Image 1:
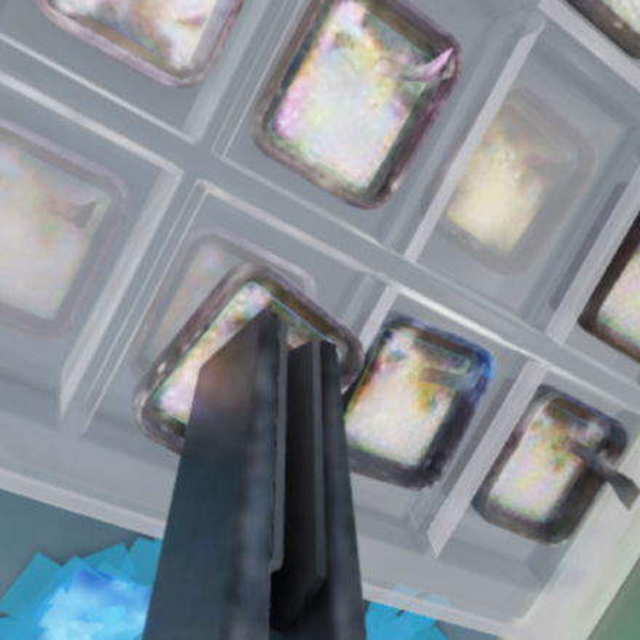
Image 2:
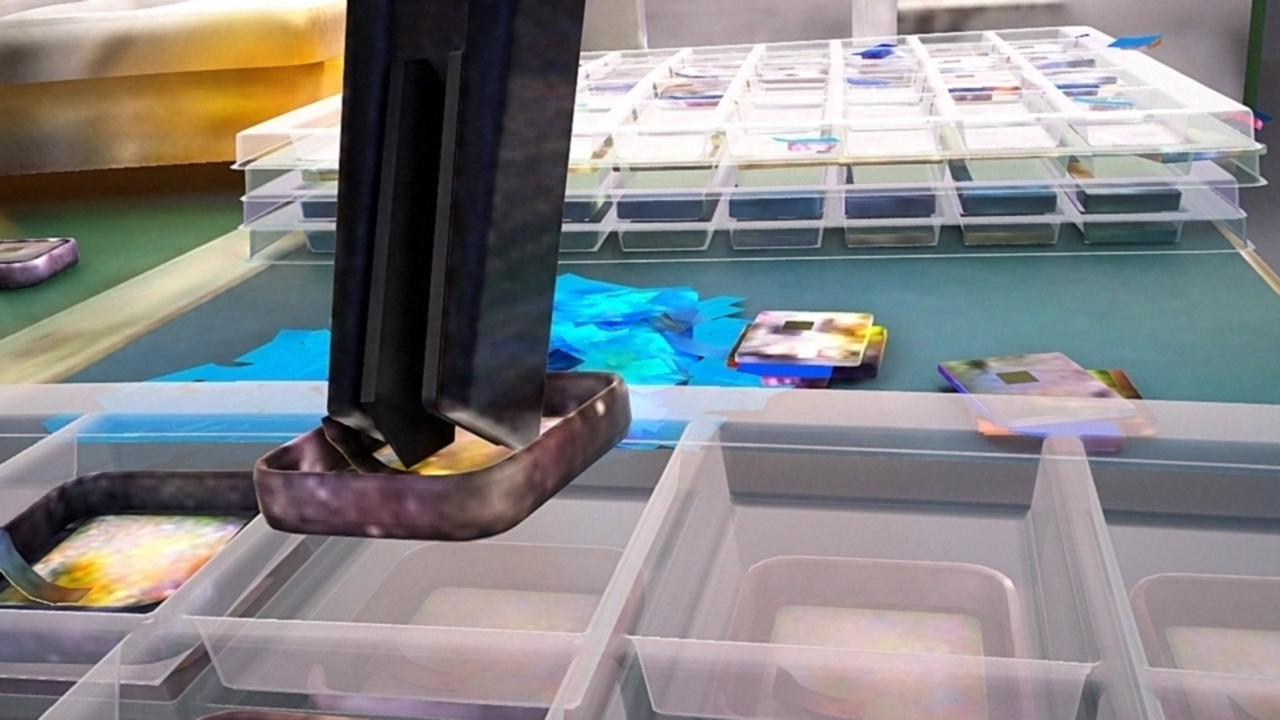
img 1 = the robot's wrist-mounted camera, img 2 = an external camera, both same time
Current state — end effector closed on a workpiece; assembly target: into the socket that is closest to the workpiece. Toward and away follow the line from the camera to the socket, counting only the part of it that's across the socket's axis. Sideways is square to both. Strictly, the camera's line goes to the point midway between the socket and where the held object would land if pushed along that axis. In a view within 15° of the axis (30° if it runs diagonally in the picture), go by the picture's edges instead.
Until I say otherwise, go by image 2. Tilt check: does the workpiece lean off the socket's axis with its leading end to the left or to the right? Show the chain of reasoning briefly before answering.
Leading end at [458, 478]
10 mm back along its center line: [446, 411]
If it were straight, that would be at [451, 412]
The difference has a component of 4.7 px to the left
At about 7.27 px/mm, that's 4.7 / 7.27 = 0.6 mm
Its rear end leans asin(0.6 / 10) = 3° that way, so its leading end points to the right
=> Right
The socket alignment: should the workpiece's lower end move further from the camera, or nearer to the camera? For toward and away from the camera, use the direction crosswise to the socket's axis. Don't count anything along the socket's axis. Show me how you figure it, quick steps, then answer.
Image 2: leading end at [458, 478], socket at [470, 505]
Image 1: leading end at [245, 369], socket at [239, 354]
Let g be the gap along the axis, d the offset away from image 2's camera, and s the offset to the right in image 2
s ≈ -1.3 mm
In image 2 it looks 3.9 mm out along the axis: 0.91 g + 0.41 d = 3.9
In image 1 it looks 3.9 mm out along the axis: 0.37 g + 0.77 d - 0.53 s = 3.9
Solving: g = 3.1 mm, d = 2.7 mm
=> Nearer
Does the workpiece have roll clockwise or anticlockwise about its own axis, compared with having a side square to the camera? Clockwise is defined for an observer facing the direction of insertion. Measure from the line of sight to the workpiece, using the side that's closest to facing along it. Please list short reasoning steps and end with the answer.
Across its leading end, its midline runs from [346, 475] to [581, 482]
Square to the camera, that would run from [319, 504] to [593, 453]
So it's rolled about 35° clockwise
=> Clockwise
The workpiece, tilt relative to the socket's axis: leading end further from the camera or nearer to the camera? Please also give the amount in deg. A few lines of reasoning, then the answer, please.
If it were straight, the workpiece would be seen about 67° from end-on
It's seen about 72° from end-on
Its rear end leans 72 - 67 = 5° further from the camera, so its leading end points nearer to the camera
=> Nearer, 5°
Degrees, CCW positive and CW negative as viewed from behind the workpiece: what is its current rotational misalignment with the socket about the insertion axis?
-11°
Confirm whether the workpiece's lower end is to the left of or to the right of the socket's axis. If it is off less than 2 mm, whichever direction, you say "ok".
ok
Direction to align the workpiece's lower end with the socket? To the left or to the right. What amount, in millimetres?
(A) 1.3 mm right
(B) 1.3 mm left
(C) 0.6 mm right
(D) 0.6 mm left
A
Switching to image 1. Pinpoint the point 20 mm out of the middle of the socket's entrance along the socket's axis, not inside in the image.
[256, 384]
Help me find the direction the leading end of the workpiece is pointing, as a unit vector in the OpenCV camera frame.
[-0.30, -0.33, 0.90]
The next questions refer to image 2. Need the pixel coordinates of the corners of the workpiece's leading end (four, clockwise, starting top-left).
[244, 536], [429, 425], [647, 427], [498, 550]
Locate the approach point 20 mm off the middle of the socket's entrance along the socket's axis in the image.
[456, 370]
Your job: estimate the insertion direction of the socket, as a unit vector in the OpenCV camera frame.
[0.05, 0.95, 0.32]
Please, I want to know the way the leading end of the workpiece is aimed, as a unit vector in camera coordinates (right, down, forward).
[0.13, 0.96, 0.25]
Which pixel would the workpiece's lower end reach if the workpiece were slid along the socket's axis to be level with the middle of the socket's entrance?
[460, 498]
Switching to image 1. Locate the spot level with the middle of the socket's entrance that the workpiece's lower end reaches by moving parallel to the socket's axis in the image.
[242, 365]
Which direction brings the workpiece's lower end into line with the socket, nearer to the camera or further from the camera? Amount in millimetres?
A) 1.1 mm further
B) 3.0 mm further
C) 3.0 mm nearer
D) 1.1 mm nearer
C
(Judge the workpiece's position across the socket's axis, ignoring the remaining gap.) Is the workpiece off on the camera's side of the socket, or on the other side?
the other side
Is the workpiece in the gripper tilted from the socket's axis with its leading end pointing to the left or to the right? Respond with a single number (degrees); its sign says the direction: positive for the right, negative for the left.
0
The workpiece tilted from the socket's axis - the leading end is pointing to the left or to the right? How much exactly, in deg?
0°
